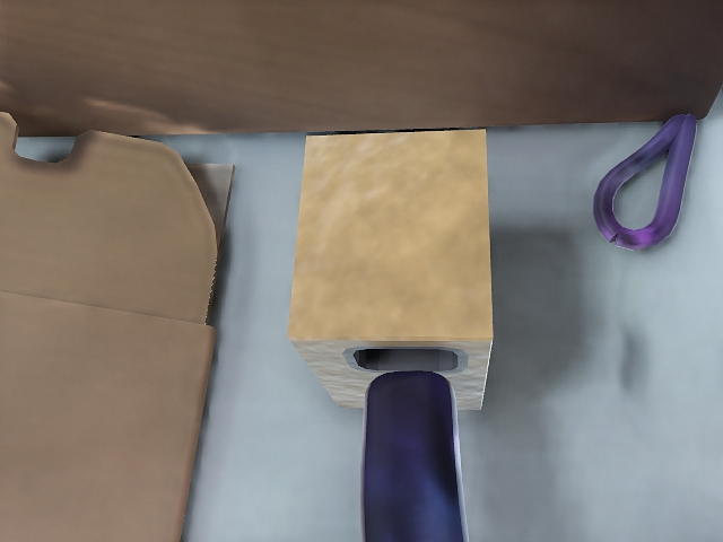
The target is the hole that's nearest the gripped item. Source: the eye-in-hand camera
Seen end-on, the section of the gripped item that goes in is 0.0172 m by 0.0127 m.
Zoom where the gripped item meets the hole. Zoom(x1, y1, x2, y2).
zoom(170, 242, 470, 542)
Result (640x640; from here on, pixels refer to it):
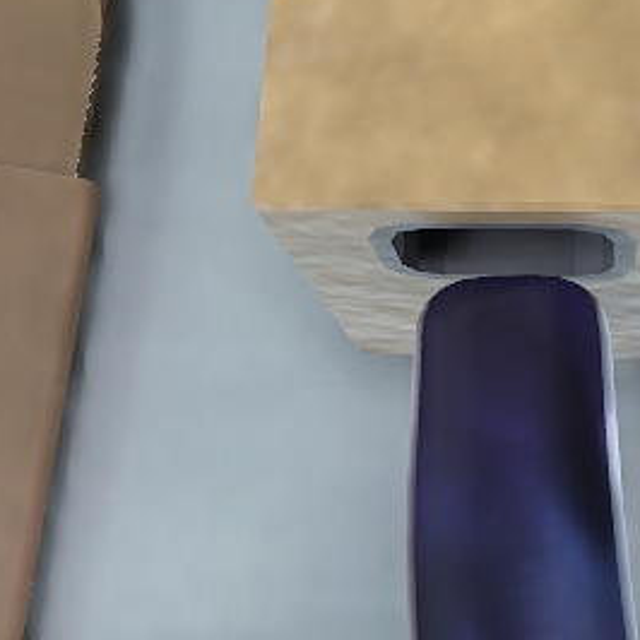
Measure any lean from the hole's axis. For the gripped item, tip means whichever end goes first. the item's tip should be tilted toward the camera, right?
yes
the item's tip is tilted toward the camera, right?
no
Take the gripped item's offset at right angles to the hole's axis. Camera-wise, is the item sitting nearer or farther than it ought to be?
farther
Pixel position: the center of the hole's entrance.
(504, 253)
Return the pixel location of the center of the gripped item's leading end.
(510, 288)
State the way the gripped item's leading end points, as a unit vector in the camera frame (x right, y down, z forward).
[0.00, -0.86, 0.52]
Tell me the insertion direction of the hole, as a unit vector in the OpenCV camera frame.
[0.05, -0.92, 0.40]
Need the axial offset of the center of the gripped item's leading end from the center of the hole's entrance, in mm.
2.3
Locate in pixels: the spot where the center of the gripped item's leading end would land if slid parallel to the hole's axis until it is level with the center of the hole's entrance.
(510, 263)
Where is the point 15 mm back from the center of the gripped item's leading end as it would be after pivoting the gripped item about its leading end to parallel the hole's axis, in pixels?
(507, 464)
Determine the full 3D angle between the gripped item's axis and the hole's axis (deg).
7.9
